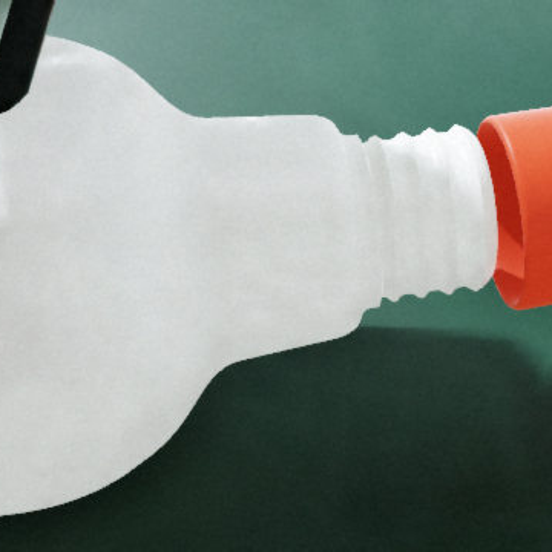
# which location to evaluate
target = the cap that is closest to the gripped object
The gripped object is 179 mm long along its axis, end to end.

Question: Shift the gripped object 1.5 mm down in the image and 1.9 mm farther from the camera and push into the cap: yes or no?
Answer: Yes. It's already straight, so go ahead.
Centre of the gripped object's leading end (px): (478, 206)
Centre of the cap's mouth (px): (498, 214)
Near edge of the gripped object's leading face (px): (497, 203)
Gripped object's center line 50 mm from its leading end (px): (137, 250)
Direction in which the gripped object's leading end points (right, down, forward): [0.99, -0.13, 0.03]
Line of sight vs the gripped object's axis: 77 deg
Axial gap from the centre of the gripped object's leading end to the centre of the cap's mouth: 3.2 mm
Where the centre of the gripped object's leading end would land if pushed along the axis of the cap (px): (499, 203)
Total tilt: 2 deg
